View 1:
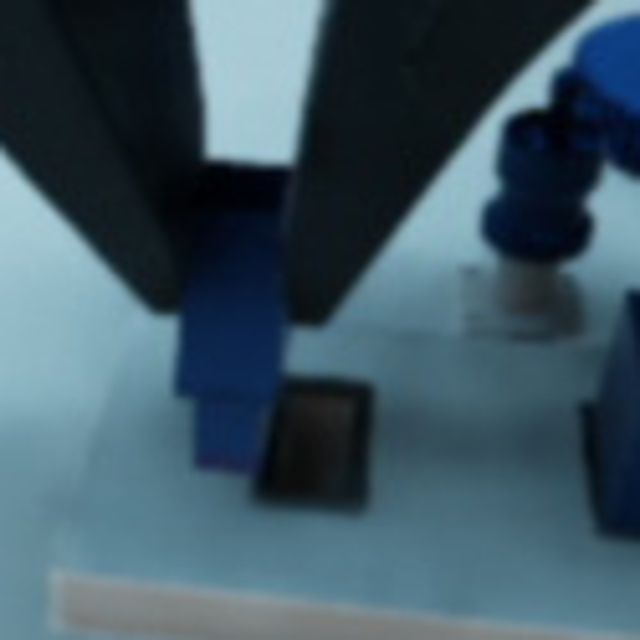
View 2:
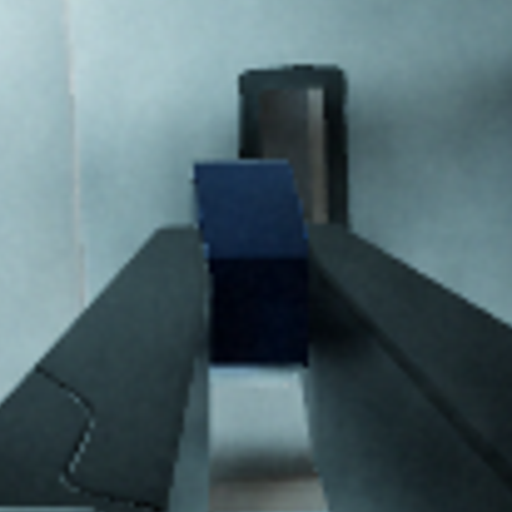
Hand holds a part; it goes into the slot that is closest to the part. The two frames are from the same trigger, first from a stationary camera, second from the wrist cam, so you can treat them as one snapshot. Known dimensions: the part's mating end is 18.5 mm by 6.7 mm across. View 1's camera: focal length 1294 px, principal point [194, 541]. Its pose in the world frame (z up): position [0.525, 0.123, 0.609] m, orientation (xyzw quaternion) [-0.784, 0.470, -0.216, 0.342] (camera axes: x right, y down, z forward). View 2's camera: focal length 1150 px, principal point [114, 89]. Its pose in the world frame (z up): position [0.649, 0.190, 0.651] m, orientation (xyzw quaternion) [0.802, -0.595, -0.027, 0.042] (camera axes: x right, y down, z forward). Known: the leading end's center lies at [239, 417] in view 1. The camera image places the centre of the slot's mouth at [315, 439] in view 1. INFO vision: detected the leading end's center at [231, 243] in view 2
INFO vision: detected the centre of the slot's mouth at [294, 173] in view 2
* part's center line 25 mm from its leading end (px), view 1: [246, 196]
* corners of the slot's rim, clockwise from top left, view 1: [290, 385], [353, 391], [344, 499], [274, 492]
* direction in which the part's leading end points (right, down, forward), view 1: [0.00, 0.74, 0.67]
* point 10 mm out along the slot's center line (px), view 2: [310, 189]
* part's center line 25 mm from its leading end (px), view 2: [258, 309]
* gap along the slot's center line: 7 mm
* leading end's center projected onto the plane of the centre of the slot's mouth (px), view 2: [225, 229]
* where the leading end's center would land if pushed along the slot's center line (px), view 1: [236, 467]
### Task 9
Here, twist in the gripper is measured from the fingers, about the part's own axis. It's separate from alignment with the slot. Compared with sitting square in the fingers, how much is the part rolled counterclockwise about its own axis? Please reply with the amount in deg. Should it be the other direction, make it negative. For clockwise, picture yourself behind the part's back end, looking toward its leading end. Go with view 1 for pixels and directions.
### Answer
-1
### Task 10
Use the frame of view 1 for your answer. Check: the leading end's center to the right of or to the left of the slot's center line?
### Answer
left
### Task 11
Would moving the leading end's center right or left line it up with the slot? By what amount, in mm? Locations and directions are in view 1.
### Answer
right, 8 mm
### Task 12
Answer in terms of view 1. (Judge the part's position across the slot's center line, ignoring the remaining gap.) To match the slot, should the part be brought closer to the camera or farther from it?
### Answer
Farther
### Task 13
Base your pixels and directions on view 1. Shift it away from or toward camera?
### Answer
Away
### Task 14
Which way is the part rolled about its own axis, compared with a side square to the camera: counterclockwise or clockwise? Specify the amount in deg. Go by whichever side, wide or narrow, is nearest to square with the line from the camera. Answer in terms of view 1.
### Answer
clockwise, 7 degrees
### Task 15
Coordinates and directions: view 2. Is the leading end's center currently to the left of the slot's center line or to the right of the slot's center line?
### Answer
left
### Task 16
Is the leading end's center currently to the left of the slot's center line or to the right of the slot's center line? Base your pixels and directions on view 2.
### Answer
left
